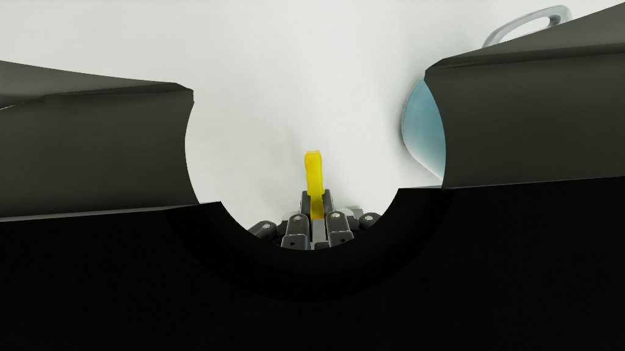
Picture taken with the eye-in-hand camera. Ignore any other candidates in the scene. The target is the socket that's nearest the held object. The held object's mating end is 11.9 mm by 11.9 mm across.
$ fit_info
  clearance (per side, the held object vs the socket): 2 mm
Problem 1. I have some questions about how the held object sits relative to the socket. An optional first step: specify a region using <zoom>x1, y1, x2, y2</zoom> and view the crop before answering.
<zoom>250, 130, 400, 280</zoom>
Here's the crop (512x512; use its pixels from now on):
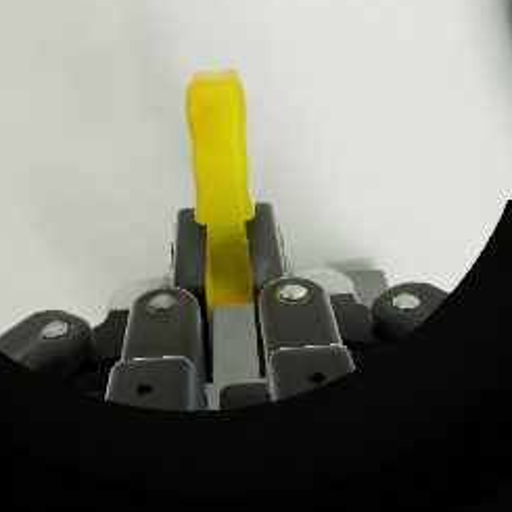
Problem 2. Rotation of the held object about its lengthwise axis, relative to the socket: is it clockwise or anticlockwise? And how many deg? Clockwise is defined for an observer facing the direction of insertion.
1 deg clockwise
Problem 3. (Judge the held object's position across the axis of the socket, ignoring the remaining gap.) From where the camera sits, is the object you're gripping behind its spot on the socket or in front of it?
In front
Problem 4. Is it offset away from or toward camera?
Toward
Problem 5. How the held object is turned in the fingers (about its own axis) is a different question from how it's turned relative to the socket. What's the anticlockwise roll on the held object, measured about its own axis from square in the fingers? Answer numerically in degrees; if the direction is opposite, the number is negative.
-3
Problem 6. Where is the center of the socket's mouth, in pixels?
(251, 403)
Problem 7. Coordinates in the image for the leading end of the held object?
(231, 295)
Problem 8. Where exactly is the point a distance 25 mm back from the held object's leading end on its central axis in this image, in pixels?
(224, 198)
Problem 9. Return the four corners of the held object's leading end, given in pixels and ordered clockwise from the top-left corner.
(209, 283), (255, 282), (255, 308), (207, 310)
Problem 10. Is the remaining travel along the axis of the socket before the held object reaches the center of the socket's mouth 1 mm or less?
no
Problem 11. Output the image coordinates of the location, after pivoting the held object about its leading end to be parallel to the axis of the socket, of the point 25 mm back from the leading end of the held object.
(223, 199)
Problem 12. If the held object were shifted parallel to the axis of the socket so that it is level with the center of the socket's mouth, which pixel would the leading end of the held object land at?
(242, 414)
